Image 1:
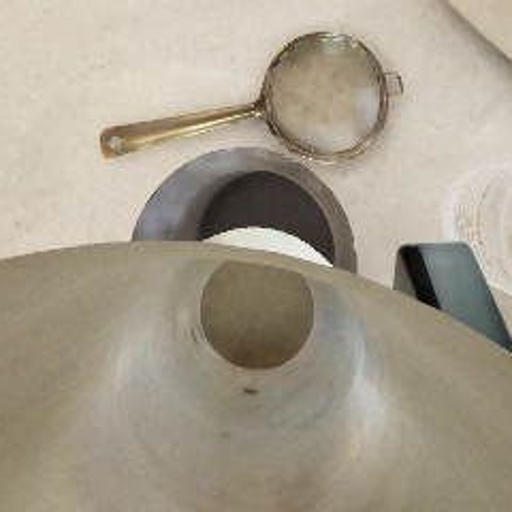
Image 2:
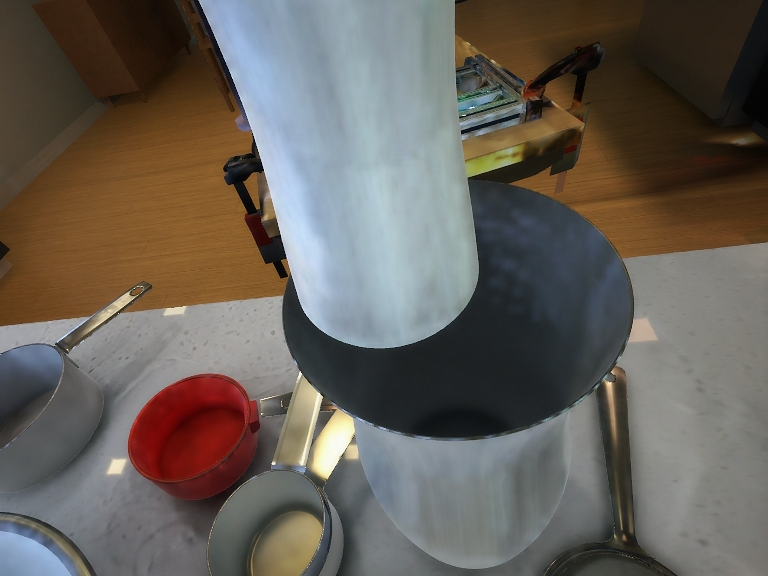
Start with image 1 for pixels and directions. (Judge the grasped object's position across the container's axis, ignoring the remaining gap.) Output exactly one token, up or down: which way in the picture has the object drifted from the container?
down

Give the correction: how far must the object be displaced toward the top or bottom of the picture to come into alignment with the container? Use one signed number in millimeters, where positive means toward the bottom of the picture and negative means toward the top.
-11.4 mm

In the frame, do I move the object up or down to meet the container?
up

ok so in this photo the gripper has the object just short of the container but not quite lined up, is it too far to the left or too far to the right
too far to the right

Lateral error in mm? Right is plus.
6.2 mm

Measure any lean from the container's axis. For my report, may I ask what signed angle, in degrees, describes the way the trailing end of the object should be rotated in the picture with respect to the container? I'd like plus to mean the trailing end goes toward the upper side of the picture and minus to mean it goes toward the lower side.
-4°

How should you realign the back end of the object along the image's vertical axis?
Tilt it down

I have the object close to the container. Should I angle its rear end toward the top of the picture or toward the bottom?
Bottom

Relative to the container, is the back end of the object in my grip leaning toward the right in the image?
Yes

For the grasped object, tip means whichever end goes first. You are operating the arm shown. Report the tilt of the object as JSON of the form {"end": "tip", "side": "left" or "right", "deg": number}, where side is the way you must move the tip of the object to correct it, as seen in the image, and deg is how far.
{"end": "tip", "side": "right", "deg": 4}
